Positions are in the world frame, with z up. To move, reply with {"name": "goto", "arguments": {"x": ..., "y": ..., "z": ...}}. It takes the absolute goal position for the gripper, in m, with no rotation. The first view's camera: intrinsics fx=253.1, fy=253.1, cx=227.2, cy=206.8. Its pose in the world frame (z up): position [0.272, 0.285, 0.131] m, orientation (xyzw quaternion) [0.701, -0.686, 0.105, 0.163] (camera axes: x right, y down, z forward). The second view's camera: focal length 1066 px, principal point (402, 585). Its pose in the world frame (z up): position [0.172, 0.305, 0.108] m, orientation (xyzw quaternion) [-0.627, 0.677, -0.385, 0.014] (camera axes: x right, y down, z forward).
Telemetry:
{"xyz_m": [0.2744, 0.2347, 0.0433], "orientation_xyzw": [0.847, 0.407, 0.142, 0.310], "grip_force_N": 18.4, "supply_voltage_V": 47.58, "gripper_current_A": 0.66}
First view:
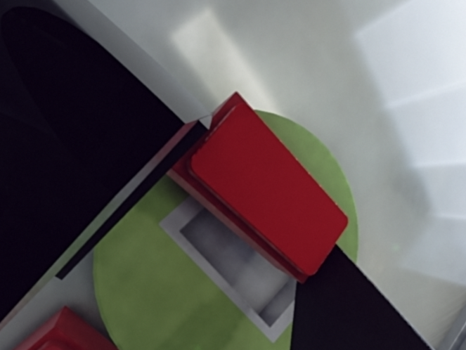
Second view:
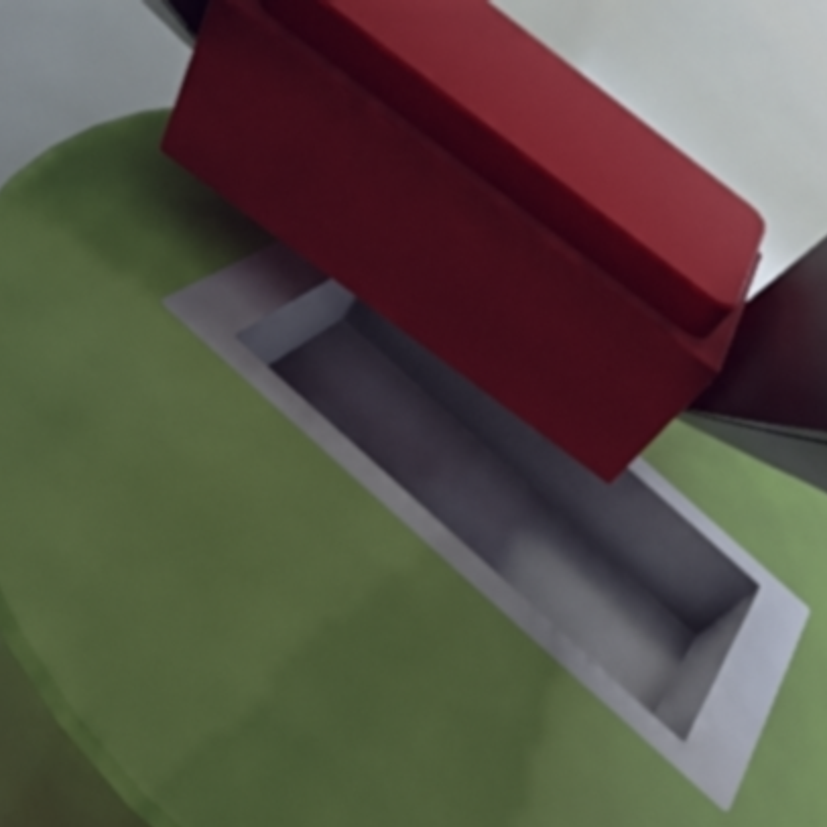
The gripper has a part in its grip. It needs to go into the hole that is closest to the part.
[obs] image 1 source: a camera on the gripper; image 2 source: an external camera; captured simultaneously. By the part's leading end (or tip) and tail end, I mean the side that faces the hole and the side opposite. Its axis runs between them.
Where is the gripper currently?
[0.2744, 0.2347, 0.0433]
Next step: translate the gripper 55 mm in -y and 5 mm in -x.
{"name": "goto", "arguments": {"x": 0.2694, "y": 0.1797, "z": 0.0433}}
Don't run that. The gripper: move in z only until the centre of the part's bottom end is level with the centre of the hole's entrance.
{"name": "goto", "arguments": {"x": 0.2744, "y": 0.2347, "z": 0.0388}}
